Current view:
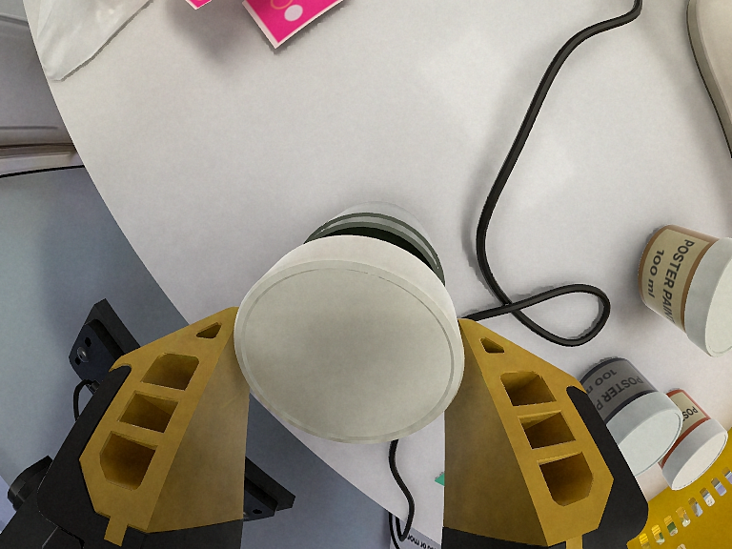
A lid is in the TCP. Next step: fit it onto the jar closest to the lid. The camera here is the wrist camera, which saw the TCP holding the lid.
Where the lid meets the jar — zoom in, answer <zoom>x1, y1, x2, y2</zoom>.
<zoom>230, 130, 540, 440</zoom>
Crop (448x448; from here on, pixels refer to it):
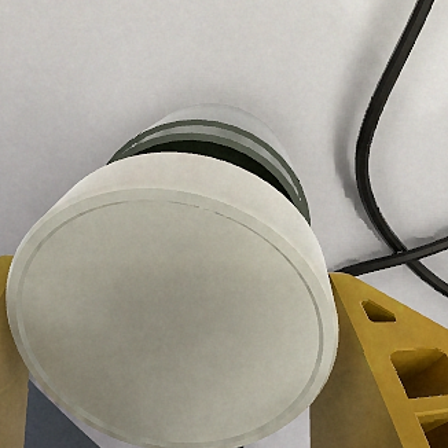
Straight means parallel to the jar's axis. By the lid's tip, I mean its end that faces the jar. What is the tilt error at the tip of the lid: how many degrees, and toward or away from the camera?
5° toward the camera
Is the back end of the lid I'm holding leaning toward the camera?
No.
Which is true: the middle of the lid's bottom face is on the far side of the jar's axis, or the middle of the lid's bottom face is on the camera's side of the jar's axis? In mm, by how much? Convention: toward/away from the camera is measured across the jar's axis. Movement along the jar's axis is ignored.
Far side, 4 mm
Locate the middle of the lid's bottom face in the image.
(177, 296)
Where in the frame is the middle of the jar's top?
(191, 251)
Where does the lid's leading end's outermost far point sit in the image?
(148, 394)
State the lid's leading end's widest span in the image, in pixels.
292 px
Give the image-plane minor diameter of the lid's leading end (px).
245 px
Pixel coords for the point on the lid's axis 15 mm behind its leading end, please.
(162, 348)
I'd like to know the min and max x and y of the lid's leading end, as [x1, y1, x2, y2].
[39, 151, 327, 401]
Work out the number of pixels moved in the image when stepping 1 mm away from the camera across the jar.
4.5
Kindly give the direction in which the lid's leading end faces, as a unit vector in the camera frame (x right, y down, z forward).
[0.13, -0.38, 0.92]
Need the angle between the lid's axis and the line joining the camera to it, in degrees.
34°
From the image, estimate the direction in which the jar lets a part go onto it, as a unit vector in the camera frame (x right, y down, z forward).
[0.10, -0.30, 0.95]
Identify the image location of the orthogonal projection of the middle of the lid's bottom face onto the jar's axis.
(183, 278)
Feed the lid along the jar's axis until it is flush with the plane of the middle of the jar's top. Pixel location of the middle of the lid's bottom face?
(185, 268)
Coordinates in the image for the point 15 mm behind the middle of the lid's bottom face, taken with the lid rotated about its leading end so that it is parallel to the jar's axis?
(163, 341)
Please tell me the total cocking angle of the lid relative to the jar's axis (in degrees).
5°
